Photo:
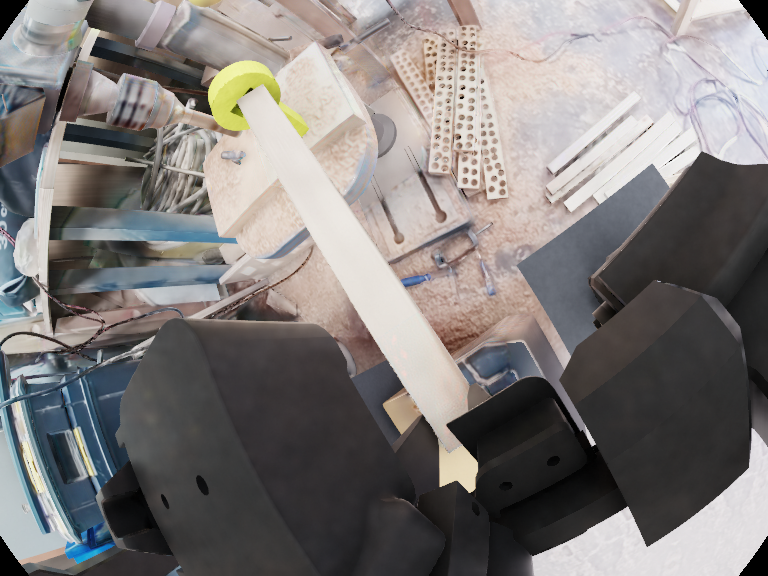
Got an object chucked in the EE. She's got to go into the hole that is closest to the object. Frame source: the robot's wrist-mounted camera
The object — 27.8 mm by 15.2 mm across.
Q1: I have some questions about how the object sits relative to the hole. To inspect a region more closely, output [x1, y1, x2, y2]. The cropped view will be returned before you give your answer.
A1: [180, 40, 310, 170]
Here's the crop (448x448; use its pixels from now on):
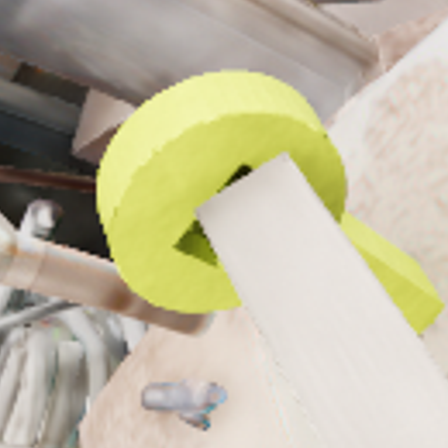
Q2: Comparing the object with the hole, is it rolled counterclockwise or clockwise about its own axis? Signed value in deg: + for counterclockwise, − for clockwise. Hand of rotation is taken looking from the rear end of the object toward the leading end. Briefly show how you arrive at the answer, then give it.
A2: Across its leading end, its midline runs from [205, 228] to [296, 170]
Matched to the hole, that would run from [218, 239] to [283, 158]
So it's rolled about 24° clockwise
Answer: -24
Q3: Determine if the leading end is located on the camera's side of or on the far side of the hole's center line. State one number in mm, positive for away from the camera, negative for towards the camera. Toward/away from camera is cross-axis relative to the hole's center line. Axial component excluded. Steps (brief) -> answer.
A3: Leading end at [250, 198], hole at [231, 217]
Gap along the axis ≈ 4.7 mm
Pushed straight in, it lands at [246, 190]
Its miss has a component of 17.5 px towards the camera
Scale that way ≈ 2.83 px/mm
Offset = 17.5 / 2.83 = 6.2 mm
Answer: -6.2
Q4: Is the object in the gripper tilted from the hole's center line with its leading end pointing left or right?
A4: left
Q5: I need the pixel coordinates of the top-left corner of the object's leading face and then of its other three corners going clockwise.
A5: [192, 209], [284, 150], [307, 189], [218, 246]
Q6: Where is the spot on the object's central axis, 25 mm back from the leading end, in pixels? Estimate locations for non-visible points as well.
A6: [277, 242]
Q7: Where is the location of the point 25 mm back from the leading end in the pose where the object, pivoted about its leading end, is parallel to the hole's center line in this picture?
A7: [274, 248]
